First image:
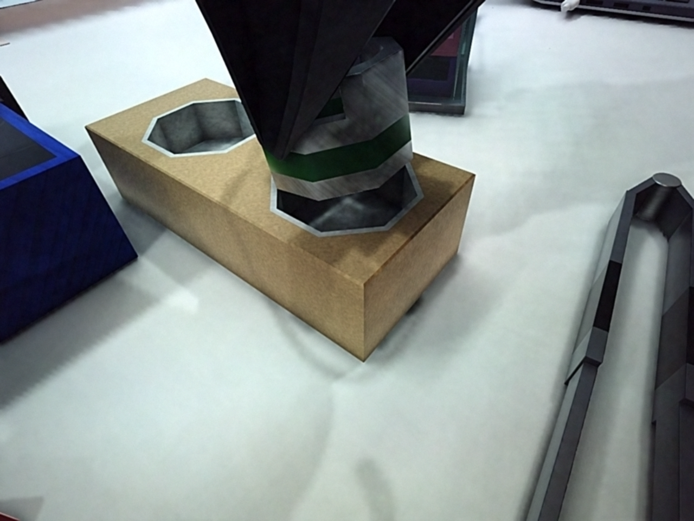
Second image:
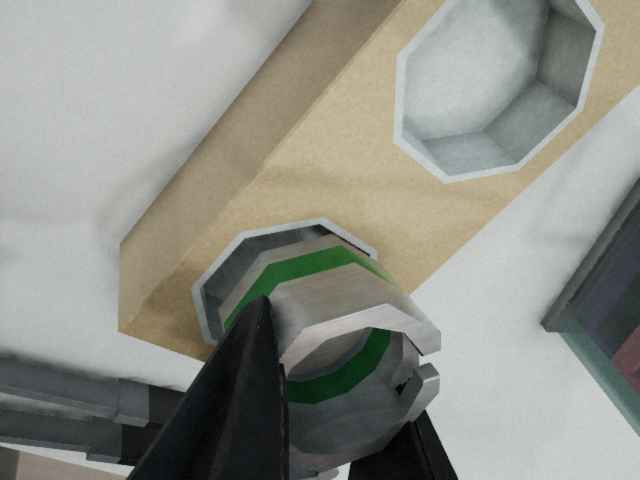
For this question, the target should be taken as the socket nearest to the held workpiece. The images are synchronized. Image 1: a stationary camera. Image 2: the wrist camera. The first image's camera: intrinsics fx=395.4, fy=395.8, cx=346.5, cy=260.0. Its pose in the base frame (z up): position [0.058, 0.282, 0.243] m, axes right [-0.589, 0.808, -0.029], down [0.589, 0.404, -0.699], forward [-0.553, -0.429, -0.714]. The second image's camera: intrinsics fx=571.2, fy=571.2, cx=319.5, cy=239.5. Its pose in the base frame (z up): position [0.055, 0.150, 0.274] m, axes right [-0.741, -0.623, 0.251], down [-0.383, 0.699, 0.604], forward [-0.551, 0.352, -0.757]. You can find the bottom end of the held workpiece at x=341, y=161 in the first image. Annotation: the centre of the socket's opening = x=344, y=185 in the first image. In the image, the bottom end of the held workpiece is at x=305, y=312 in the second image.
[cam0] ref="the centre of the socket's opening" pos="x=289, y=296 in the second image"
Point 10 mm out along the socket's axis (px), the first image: x=343, y=157
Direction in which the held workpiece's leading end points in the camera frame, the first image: [0.19, 0.75, 0.64]
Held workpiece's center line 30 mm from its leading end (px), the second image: x=352, y=394
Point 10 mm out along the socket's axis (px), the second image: x=298, y=324
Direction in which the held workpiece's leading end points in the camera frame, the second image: [-0.34, -0.46, 0.82]
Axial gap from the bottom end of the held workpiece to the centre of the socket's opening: 7.1 mm
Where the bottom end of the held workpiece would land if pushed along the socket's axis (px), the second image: x=299, y=293
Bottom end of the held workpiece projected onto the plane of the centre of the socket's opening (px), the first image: x=342, y=180
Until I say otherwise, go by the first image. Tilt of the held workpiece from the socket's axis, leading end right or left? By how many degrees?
Right, 9 degrees
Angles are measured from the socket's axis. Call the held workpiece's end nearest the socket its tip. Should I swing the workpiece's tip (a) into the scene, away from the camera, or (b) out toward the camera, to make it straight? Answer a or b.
a
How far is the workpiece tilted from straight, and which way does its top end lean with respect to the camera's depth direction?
6 degrees, top end away from the camera
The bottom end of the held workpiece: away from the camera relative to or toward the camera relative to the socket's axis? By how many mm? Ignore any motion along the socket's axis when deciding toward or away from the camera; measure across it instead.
Away, 2.6 mm
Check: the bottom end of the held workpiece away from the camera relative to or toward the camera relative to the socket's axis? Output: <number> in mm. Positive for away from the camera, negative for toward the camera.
2.6
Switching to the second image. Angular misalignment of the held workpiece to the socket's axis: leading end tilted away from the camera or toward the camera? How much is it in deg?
Away, 8 degrees
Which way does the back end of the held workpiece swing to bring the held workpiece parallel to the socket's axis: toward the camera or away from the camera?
Away
